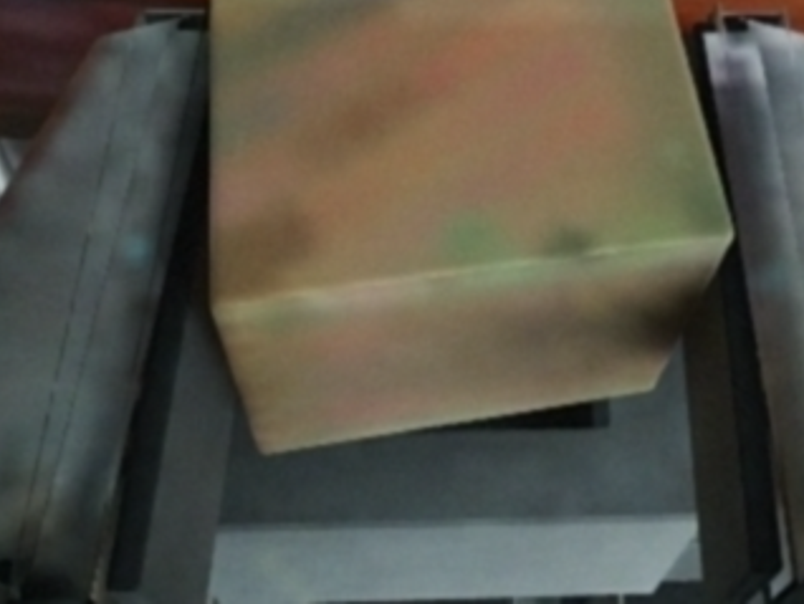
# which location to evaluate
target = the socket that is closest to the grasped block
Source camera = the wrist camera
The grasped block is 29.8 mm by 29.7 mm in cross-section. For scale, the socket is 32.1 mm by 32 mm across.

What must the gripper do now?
Roll the grasped block 8.5° clockwise, as seen from its rear end. Move the grasped block 0.8 mm to the right and 8.0 mm away from the viewer. Then guide it straight in.
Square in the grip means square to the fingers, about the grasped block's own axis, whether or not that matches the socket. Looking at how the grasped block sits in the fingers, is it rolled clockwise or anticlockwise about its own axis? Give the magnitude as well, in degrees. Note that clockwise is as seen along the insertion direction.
anticlockwise, 8.7°
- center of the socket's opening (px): (449, 266)
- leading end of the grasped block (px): (440, 233)
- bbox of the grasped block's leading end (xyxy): [251, 58, 654, 457]
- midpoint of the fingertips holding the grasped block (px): (470, 34)
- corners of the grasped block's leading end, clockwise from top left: (251, 93), (583, 58), (654, 391), (258, 457)
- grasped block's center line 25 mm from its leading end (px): (451, 81)
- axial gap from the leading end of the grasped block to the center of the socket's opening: 27.0 mm
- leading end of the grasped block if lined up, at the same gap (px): (451, 144)
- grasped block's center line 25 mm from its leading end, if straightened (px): (440, 78)
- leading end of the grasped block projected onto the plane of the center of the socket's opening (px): (440, 345)
